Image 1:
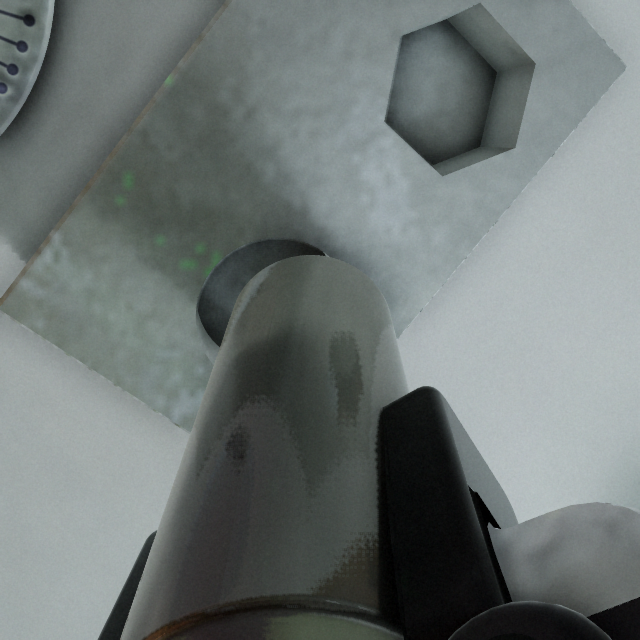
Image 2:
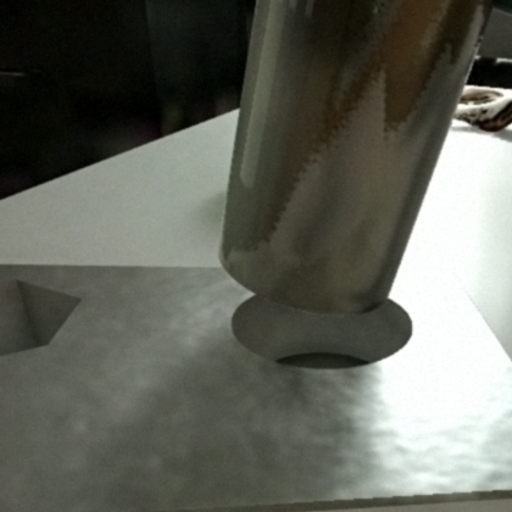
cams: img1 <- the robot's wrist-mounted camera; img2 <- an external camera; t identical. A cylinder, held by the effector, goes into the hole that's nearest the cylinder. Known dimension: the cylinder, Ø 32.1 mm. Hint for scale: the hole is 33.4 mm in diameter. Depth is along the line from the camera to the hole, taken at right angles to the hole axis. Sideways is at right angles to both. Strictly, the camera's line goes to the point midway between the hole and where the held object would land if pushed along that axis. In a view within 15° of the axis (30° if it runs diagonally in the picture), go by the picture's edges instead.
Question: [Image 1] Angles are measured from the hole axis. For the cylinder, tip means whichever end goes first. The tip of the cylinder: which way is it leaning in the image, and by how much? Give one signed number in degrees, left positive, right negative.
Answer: -13°
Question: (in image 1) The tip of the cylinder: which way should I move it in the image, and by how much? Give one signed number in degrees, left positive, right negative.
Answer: 13°
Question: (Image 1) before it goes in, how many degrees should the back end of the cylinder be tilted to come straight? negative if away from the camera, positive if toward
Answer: +3°
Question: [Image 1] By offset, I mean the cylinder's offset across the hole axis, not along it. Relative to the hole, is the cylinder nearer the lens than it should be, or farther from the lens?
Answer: Farther
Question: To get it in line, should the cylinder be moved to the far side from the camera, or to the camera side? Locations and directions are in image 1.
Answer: To the camera side, 3.4 mm.
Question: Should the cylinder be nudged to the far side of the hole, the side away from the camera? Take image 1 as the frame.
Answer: No
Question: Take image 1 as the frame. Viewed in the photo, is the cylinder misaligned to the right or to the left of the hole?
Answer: Right
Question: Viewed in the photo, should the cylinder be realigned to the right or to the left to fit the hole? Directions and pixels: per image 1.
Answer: Left
